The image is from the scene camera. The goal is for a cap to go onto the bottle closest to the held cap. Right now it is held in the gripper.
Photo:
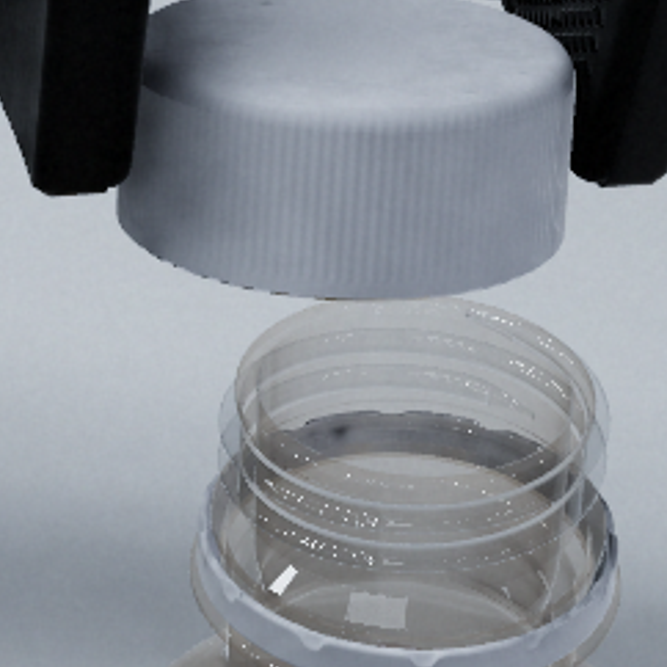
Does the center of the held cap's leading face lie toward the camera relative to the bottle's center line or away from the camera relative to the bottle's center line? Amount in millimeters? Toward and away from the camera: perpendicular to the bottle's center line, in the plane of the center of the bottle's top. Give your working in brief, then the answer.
Leading end at x=339, y=220, bottle at x=418, y=381
Gap along the axis ≈ 12.2 mm
Pushed straight on, it lands at x=332, y=373
Its miss has a component of 2.7 px away from the camera
Scale that way ≈ 7.8 px/mm
Offset = 2.7 / 7.8 = 0.3 mm
Answer: Away, 0.3 mm
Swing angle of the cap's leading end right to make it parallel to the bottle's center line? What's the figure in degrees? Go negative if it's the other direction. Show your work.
Leading end at x=339, y=220
10 mm back along its center line: x=346, y=79
If it were straight, that would be at x=344, y=88
The difference has a component of 1.0 px right
At about 15.12 px/mm, that's 1.0 / 15.12 = 0.1 mm
Its tail end leans asin(0.1 / 10) = 1° that way, so its leading end points left
Answer: 1
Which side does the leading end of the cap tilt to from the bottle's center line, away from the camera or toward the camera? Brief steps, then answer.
If it were straight, the cap would be seen about 61° from end-on
It's seen about 70° from end-on
Its tail end leans 70 - 61 = 9° away from the camera, so its leading end points toward the camera
Answer: Toward
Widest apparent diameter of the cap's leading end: 448 px
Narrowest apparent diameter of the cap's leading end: 153 px
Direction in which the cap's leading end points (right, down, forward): [-0.04, 0.96, 0.29]
